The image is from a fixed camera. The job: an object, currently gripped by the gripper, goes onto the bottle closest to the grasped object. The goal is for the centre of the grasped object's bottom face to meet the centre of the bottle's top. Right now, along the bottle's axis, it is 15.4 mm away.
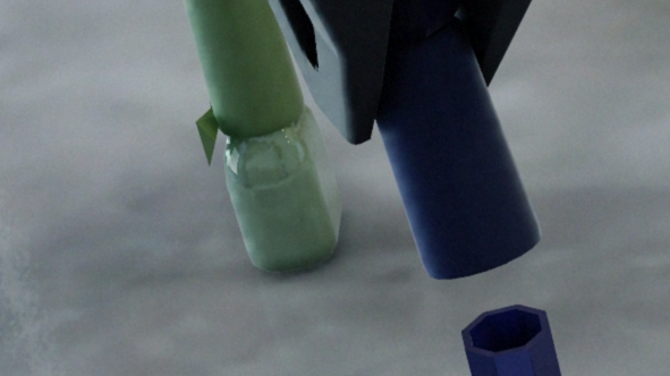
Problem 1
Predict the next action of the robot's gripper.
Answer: Swing the object's back end 5° to the right and 14° toward the viewer, pivoting on its bottom. Then guide it straight on.
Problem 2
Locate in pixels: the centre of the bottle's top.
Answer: [505, 329]
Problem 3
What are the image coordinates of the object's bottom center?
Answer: [484, 253]
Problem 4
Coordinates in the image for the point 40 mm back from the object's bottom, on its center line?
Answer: [406, 34]
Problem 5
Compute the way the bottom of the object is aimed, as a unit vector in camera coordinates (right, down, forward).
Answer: [0.33, 0.91, 0.26]
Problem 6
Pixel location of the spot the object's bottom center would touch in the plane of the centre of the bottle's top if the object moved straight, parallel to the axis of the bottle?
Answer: [503, 328]
